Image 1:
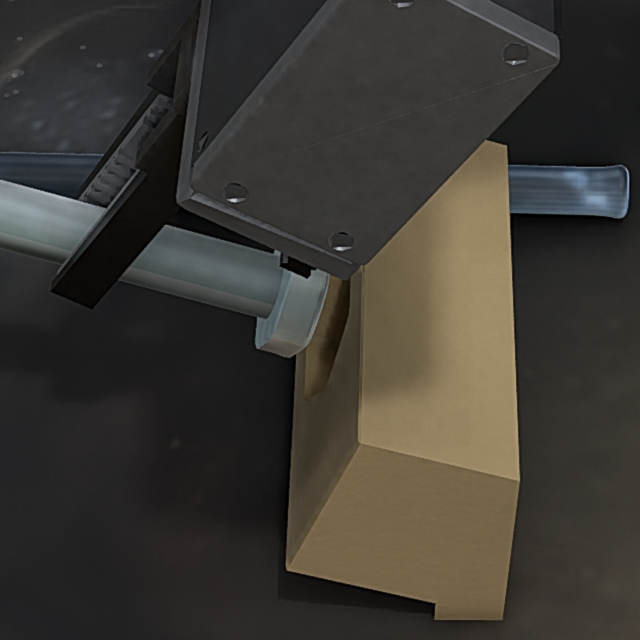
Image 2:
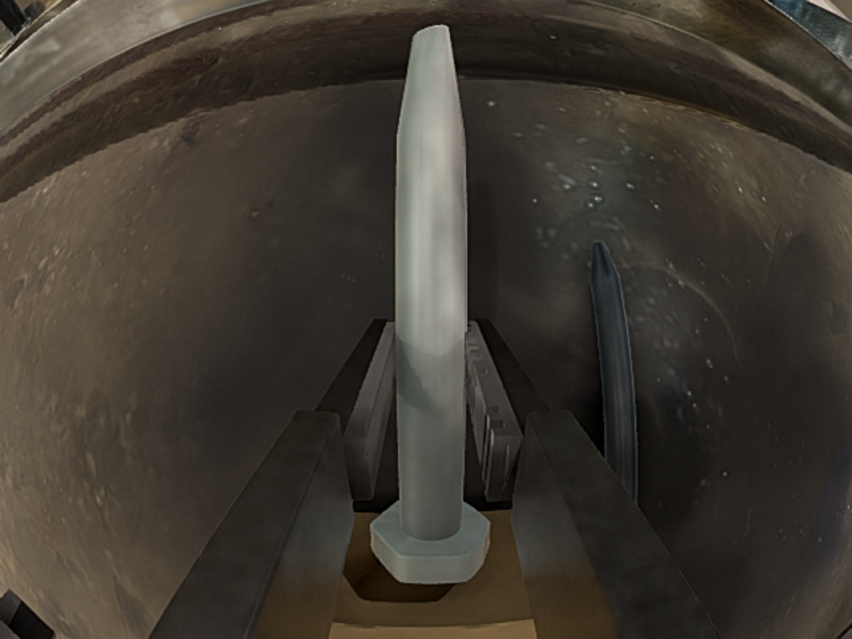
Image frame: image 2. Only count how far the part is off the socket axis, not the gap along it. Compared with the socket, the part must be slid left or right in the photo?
Left
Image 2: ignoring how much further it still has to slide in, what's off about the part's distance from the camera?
it's too close
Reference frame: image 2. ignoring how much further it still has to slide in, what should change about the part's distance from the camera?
make it farther
